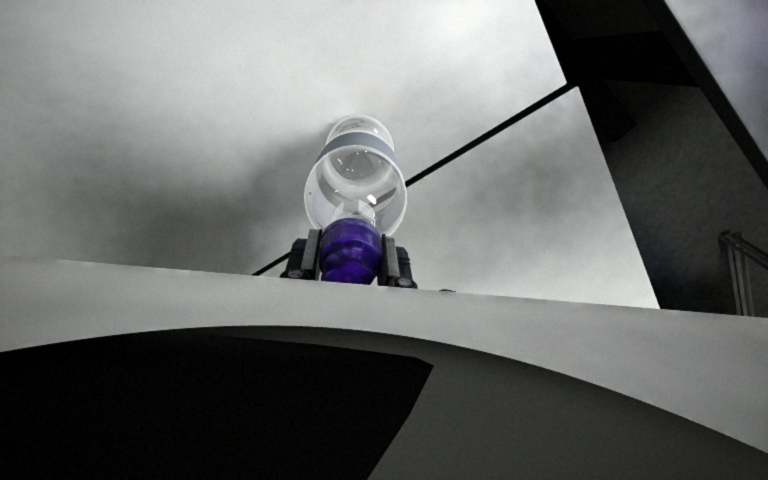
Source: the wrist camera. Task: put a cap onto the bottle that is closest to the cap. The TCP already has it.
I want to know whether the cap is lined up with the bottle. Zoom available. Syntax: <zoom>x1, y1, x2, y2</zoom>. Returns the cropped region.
<zoom>290, 180, 450, 340</zoom>
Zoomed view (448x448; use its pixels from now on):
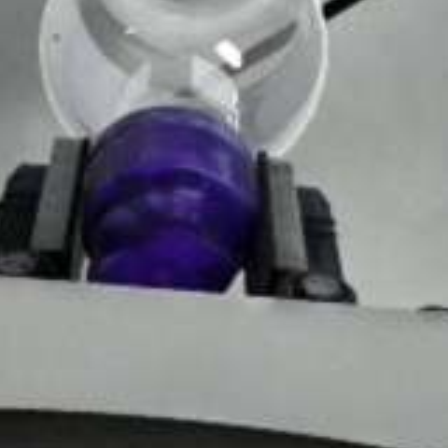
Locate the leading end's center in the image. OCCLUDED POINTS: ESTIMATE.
(171, 177)
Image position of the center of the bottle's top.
(175, 144)
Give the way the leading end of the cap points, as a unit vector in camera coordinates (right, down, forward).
[-0.03, -0.60, 0.80]
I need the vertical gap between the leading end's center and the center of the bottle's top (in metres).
0.0252 m
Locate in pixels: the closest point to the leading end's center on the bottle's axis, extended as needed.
(170, 199)
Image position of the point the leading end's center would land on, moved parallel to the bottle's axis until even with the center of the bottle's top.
(176, 124)
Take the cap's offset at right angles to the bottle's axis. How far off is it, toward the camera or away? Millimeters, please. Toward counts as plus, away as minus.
+4.4 mm
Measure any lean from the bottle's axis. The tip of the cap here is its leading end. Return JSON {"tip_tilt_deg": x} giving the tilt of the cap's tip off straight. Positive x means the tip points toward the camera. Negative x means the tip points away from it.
{"tip_tilt_deg": 12}
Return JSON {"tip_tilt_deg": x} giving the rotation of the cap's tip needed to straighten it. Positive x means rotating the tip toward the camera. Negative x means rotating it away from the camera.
{"tip_tilt_deg": -12}
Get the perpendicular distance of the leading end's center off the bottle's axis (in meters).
0.0044 m
